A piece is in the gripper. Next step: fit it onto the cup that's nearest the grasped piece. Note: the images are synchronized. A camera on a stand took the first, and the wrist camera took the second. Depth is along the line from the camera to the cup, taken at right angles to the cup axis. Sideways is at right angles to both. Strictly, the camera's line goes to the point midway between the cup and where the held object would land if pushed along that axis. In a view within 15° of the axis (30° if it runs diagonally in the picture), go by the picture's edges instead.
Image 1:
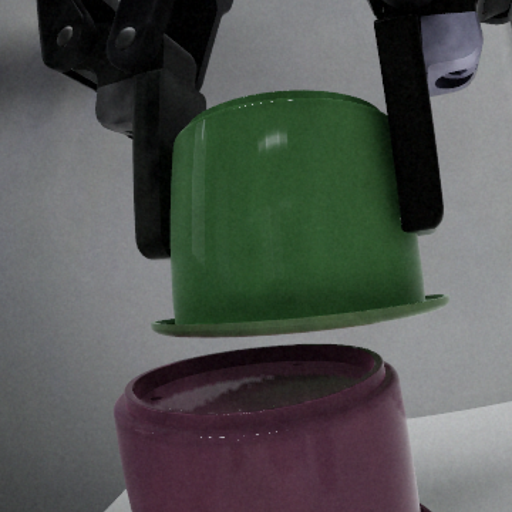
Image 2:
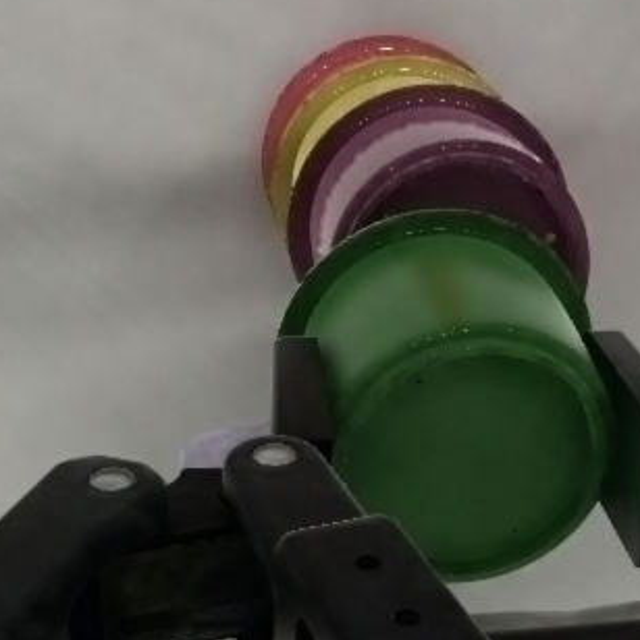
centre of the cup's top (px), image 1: (252, 371)
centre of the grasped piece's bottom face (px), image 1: (301, 321)
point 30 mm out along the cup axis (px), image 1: (231, 189)
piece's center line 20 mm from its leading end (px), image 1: (291, 215)
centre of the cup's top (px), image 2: (464, 277)
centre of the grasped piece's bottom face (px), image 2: (434, 359)
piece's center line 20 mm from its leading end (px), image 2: (453, 415)
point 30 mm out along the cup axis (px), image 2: (500, 332)
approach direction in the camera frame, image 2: [0.01, -0.21, 0.98]
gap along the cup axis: 5.7 mm
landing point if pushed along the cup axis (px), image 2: (429, 348)
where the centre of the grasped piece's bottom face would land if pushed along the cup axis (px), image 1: (305, 351)

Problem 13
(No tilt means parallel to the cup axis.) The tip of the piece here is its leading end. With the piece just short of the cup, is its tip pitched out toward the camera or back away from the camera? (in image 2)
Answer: Out toward the camera

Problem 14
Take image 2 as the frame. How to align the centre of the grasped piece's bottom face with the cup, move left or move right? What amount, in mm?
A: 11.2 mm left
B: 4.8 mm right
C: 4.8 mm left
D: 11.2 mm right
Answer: D

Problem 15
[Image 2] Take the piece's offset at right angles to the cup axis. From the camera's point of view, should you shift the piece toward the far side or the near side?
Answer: The near side
